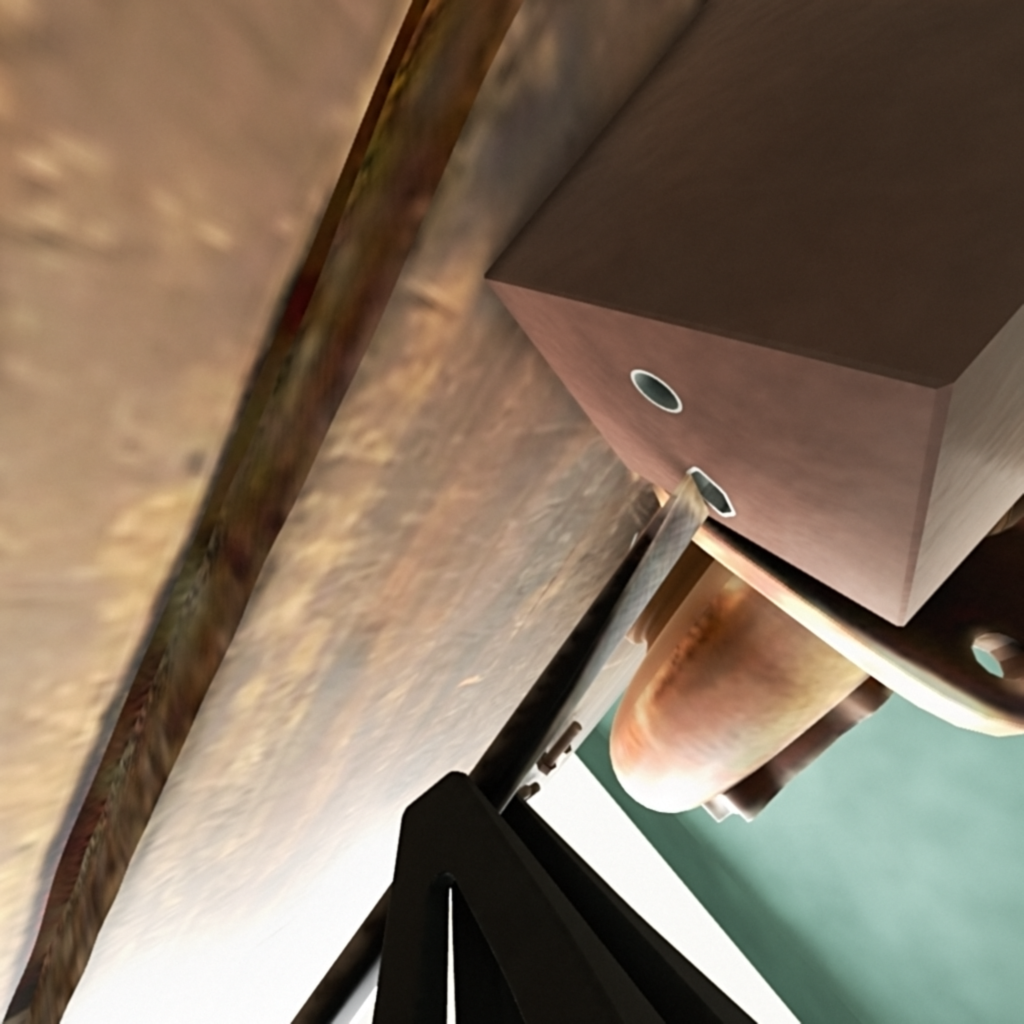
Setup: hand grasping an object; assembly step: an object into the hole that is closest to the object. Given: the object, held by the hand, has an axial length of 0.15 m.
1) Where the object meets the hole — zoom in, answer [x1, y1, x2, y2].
[550, 380, 820, 650]
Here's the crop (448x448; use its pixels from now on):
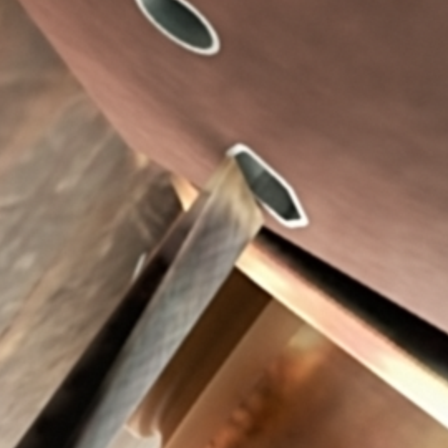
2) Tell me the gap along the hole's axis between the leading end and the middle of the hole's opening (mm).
0.9 mm
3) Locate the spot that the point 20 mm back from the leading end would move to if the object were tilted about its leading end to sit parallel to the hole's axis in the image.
(145, 307)
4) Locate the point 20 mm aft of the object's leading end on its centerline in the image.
(157, 314)
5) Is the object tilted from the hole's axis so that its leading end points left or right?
Left
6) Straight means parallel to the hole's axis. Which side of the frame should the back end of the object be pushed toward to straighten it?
Left
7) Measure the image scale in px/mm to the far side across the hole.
2.1
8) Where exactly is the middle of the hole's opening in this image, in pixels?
(266, 188)
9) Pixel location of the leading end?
(246, 189)
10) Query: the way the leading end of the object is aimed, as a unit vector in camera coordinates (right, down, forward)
[0.60, -0.79, 0.09]
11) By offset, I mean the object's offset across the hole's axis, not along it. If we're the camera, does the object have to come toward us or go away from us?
toward us
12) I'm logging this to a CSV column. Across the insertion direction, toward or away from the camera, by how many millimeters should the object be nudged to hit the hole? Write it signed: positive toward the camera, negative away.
2.8
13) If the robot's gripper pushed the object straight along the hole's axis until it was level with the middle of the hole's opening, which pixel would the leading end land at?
(251, 184)
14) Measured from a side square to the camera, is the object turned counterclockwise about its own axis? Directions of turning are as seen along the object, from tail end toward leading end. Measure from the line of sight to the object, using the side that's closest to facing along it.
Yes
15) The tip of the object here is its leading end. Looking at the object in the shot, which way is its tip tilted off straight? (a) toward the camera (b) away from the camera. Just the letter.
b
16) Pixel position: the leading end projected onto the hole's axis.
(262, 194)
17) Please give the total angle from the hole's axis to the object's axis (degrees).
8.0°
